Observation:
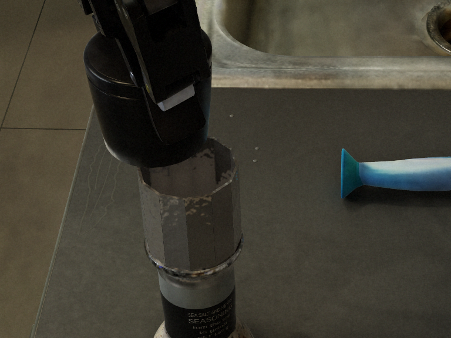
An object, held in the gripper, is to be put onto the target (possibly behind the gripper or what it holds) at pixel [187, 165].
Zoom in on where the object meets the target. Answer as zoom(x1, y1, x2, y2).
zoom(10, 0, 260, 250)
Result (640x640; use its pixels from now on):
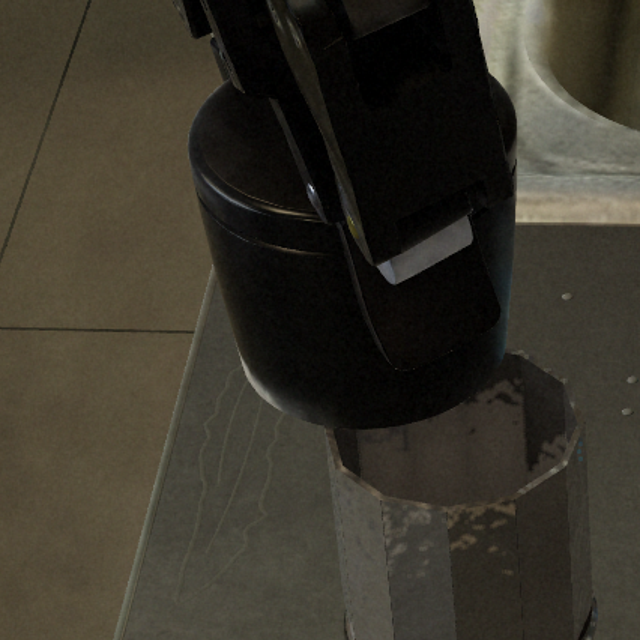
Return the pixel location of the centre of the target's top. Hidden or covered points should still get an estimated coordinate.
[453, 423]
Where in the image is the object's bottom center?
[374, 348]
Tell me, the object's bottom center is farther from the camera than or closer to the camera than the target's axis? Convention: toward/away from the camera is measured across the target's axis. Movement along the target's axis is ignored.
Farther
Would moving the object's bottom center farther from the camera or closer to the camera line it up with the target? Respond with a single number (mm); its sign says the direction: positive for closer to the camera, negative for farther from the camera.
9.8
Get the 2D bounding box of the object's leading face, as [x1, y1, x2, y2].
[242, 268, 506, 433]
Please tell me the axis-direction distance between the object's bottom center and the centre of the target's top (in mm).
12.0 mm
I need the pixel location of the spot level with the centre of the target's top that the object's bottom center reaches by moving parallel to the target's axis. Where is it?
[379, 396]
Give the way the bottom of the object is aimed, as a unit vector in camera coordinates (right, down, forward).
[0.04, 0.76, 0.64]
